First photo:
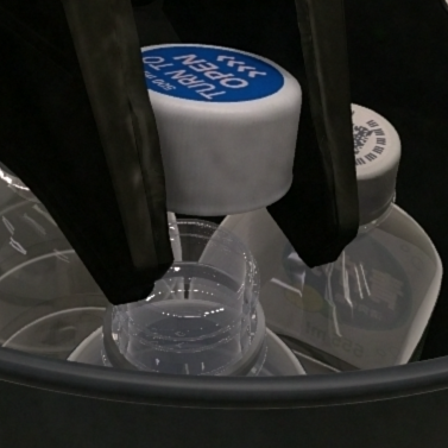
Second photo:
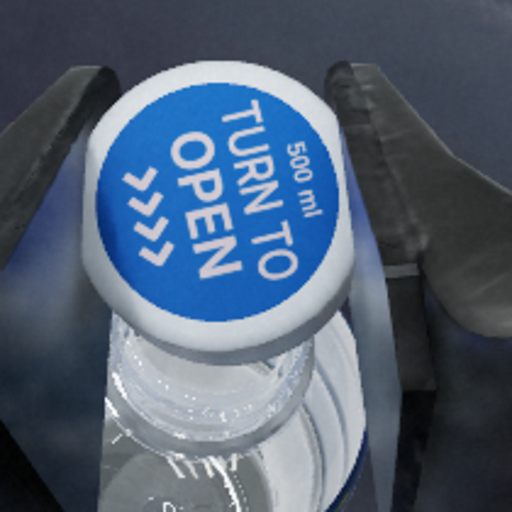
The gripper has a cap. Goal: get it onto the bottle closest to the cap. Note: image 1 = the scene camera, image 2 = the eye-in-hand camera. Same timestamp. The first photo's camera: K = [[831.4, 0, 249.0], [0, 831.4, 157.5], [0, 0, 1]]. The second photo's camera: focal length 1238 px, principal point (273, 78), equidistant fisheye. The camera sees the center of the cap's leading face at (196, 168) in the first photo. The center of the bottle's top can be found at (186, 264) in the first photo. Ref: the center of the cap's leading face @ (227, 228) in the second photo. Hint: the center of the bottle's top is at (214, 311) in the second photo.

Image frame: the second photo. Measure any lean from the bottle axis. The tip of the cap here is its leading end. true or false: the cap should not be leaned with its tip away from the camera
true
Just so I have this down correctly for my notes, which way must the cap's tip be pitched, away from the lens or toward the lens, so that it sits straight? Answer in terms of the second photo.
Toward
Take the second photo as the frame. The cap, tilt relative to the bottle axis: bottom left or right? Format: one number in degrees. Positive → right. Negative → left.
6
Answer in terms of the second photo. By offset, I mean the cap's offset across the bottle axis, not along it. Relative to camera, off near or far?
Far
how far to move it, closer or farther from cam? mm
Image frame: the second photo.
closer, 2.2 mm
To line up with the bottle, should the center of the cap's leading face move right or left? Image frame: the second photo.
right
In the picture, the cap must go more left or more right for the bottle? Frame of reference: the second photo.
More right
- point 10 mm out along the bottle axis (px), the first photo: (187, 224)
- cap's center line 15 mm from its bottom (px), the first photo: (204, 81)
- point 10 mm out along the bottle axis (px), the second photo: (220, 287)
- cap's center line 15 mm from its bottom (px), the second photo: (217, 202)
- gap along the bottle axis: 24.3 mm
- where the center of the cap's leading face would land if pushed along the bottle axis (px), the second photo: (211, 294)
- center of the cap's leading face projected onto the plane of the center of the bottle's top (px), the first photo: (193, 272)
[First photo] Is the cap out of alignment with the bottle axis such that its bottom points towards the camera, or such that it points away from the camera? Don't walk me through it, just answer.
towards
